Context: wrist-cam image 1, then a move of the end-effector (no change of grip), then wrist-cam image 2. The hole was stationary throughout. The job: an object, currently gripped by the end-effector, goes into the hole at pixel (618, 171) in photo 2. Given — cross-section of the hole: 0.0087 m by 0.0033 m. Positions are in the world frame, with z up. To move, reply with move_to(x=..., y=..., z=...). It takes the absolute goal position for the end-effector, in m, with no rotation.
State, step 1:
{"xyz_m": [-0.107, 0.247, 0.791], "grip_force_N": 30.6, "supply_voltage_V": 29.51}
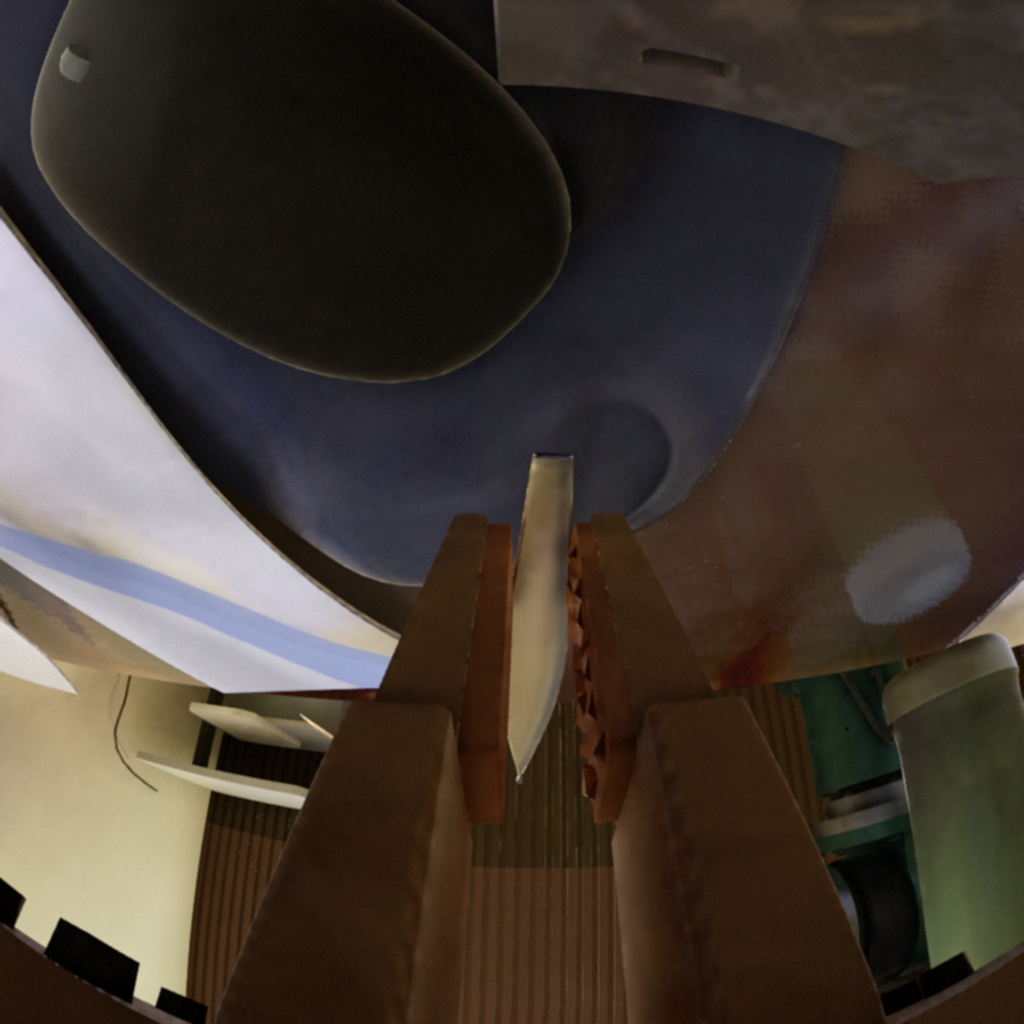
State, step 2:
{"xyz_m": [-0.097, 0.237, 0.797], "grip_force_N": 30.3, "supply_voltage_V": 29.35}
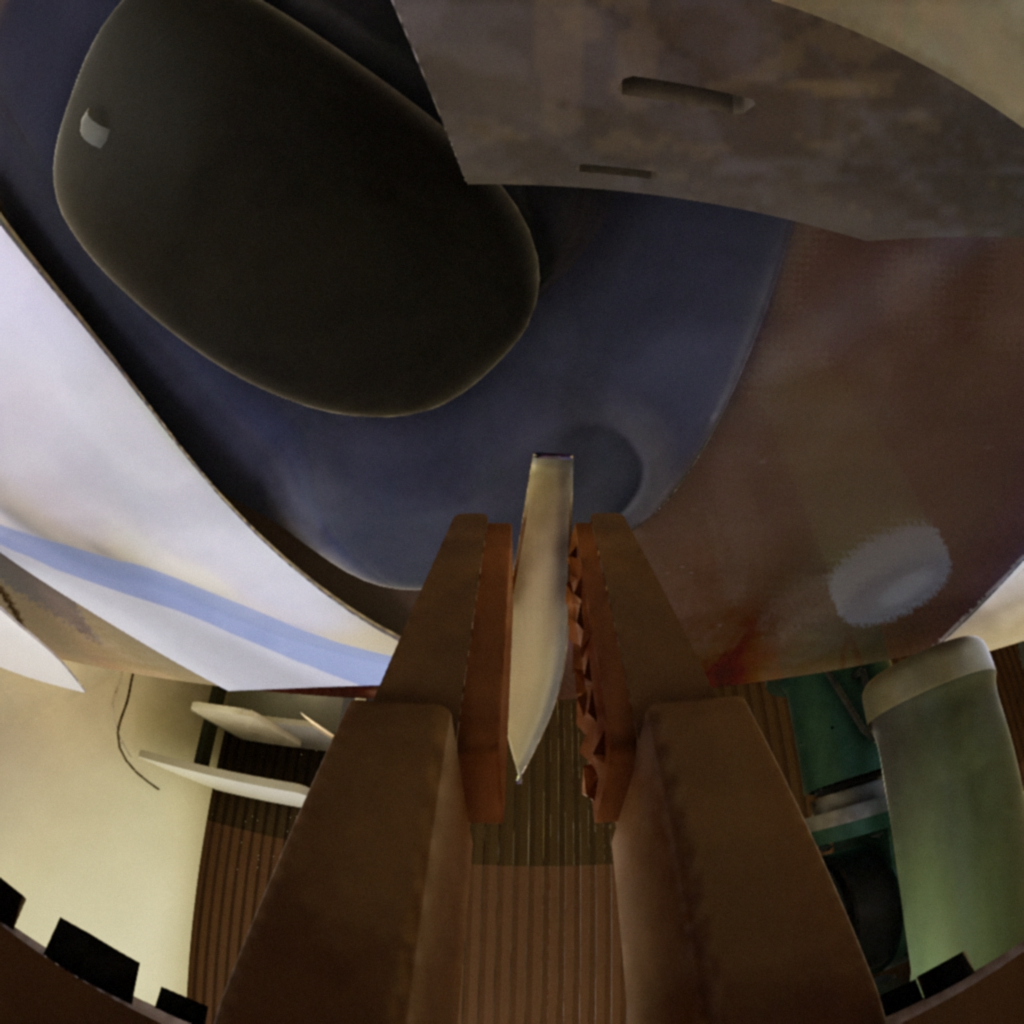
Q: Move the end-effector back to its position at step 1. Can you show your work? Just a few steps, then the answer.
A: Now at [-0.097, 0.237, 0.797]
Move by [-0.010, 0.010, -0.006]
x: -0.097 - 0.010 = -0.107
y: 0.237 + 0.010 = 0.247
z: 0.797 - 0.006 = 0.791
So: move_to(x=-0.107, y=0.247, z=0.791)
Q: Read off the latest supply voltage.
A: 29.35 V
